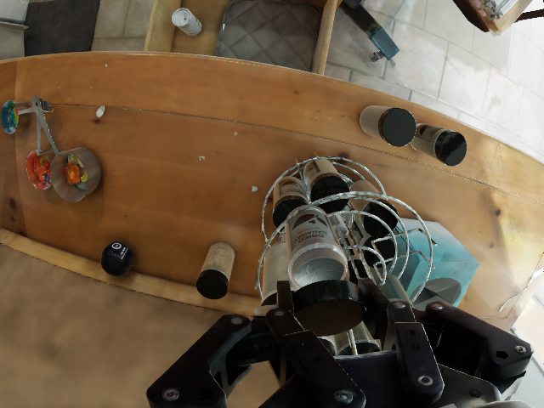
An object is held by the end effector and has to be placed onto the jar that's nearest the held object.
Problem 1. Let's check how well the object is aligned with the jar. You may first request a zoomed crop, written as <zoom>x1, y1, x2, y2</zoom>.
<zoom>230, 220, 400, 390</zoom>
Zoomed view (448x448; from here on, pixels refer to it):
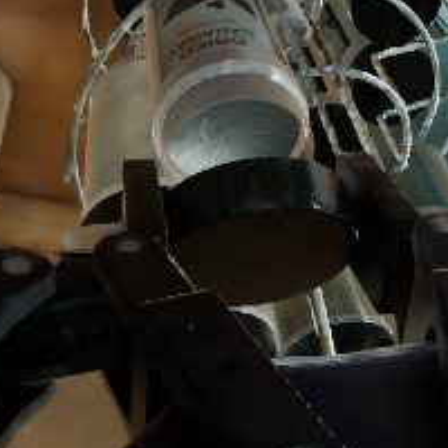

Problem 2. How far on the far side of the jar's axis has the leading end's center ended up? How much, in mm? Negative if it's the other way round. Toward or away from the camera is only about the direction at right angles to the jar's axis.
-7

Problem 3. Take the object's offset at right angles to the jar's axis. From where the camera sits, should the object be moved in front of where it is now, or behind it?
behind

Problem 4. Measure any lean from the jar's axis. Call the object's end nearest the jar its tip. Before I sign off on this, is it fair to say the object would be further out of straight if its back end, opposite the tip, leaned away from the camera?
Yes

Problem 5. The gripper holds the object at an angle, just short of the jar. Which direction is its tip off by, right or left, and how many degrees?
Right, 3 degrees

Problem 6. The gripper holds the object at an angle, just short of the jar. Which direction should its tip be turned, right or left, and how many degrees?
Left, 3 degrees

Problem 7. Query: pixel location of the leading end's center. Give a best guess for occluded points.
(250, 215)

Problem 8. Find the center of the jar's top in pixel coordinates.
(239, 160)

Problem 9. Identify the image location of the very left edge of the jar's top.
(163, 178)

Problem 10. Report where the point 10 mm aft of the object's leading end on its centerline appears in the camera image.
(256, 253)

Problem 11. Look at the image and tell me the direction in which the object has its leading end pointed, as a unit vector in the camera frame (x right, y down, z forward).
[-0.01, -0.61, 0.79]

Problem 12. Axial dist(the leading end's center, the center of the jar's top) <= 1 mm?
No

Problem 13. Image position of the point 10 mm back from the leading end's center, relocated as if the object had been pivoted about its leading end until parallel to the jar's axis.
(257, 246)

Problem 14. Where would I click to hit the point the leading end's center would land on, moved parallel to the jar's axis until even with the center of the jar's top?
(233, 139)
